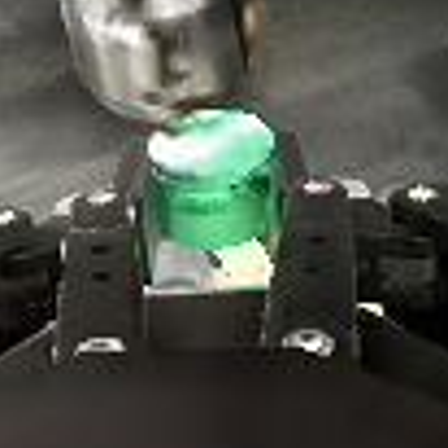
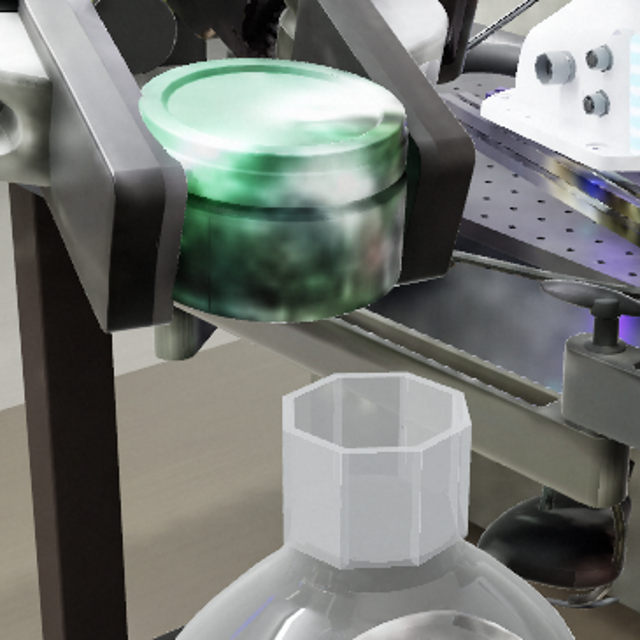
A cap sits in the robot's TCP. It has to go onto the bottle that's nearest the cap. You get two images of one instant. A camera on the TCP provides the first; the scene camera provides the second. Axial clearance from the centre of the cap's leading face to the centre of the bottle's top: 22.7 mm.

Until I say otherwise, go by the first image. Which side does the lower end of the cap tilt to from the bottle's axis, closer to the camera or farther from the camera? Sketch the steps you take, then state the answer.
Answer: If it were straight, the cap would be seen about 44° from end-on
It's seen about 52° from end-on
Its upper end leans 52 - 44 = 8° farther from the camera, so its lower end points closer to the camera
=> closer

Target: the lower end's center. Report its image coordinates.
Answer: [214, 210]

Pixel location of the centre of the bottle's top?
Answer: [168, 273]

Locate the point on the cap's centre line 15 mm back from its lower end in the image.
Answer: [210, 160]

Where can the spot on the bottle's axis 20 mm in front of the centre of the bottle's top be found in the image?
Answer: [159, 223]

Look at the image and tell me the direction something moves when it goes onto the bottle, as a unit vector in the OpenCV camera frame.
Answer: [0.08, 0.67, 0.73]

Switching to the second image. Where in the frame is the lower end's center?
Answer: [270, 260]

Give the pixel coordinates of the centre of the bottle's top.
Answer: [375, 410]

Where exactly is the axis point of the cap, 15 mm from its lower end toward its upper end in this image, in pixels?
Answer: [275, 143]

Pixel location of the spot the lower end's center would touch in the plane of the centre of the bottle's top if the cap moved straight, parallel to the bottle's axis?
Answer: [272, 433]

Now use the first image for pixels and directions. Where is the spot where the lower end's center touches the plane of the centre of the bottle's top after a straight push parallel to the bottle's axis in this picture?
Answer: [220, 268]

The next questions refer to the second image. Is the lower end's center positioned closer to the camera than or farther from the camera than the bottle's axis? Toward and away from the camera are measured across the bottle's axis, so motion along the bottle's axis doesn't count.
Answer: closer

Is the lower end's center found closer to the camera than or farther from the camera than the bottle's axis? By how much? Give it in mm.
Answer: closer, 6.2 mm
